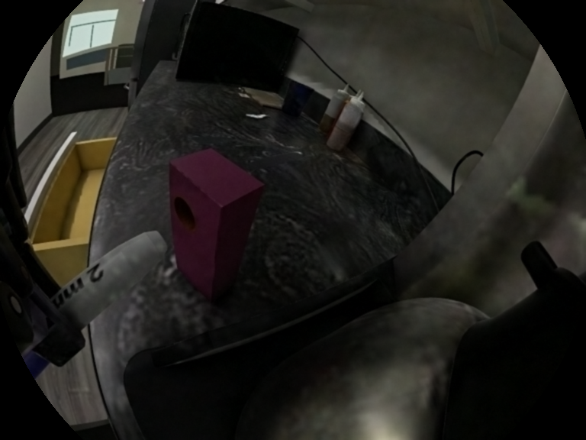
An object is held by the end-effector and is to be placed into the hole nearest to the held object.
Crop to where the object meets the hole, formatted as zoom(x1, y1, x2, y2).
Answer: zoom(10, 90, 240, 320)
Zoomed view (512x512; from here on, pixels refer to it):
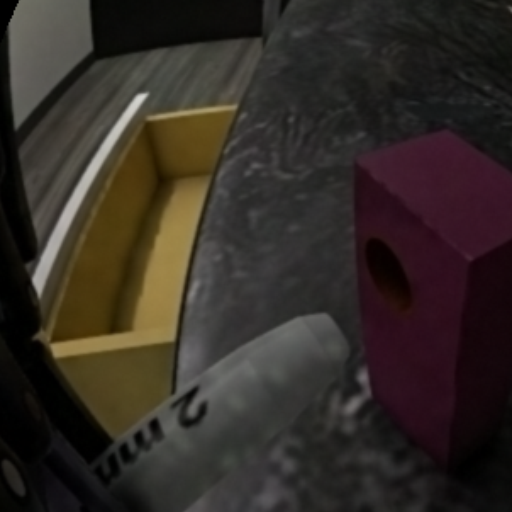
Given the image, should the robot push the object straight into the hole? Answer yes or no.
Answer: No. Tilt the object's tail end 4° up in the image and 3° towards the camera, pivoting on its leading end. Move the object 6 mm up in the image and 13 mm away from the camera. Then guide it straight in.
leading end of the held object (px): [337, 332]
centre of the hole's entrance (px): [387, 275]
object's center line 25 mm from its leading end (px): [248, 398]
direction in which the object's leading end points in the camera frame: [0.52, -0.50, 0.70]
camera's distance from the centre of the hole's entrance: 12.8 cm
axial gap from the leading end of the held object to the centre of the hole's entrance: 23 mm
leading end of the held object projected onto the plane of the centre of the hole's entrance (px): [416, 286]
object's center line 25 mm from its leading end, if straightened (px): [244, 392]
